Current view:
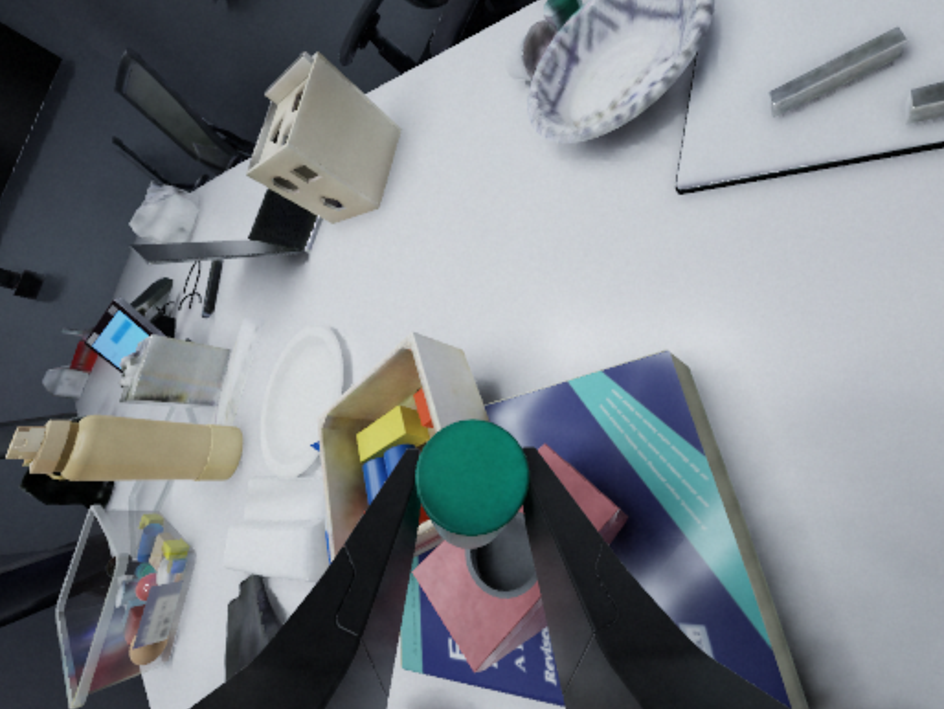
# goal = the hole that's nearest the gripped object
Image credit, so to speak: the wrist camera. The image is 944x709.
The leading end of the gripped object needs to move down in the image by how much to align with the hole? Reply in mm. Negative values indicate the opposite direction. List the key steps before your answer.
Leading end at [469, 506], hole at [504, 550]
Gap along the axis ≈ 37.7 mm
Pushed straight in, it lands at [485, 529]
Its miss has a component of 21.8 px up in the image
Scale that way ≈ 2.33 px/mm
Offset = 21.8 / 2.33 = 9.4 mm
Answer: +9.4

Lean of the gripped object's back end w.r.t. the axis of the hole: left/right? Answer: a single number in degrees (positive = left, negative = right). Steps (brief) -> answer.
Leading end at [469, 506]
50 mm back along its center line: [469, 475]
If it were straight, that would be at [434, 456]
The difference has a component of 33.7 px right
At about 3.33 px/mm, that's 33.7 / 3.33 = 10.1 mm
Its back end leans asin(10.1 / 50) = 12° that way, so its leading end points left
Answer: -12

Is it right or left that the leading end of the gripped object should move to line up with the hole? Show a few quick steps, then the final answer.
Leading end at [469, 506], hole at [504, 550]
Gap along the axis ≈ 37.7 mm
Pushed straight in, it lands at [485, 529]
Its miss has a component of 18.0 px left
Scale that way ≈ 2.1 px/mm
Offset = 18.0 / 2.1 = 8.6 mm
Answer: Right

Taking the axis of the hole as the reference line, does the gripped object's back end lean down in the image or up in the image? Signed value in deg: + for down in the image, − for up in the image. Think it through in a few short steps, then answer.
Leading end at [469, 506]
50 mm back along its center line: [469, 475]
If it were straight, that would be at [434, 456]
The difference has a component of 19.8 px down in the image
At about 3.33 px/mm, that's 19.8 / 3.33 = 5.9 mm
Its back end leans asin(5.9 / 50) = 7° that way, so its leading end points up in the image
Answer: +7
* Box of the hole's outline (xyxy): [470, 514, 539, 591]
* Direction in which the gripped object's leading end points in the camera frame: [0.00, 0.53, 0.85]
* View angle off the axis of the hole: 13 degrees
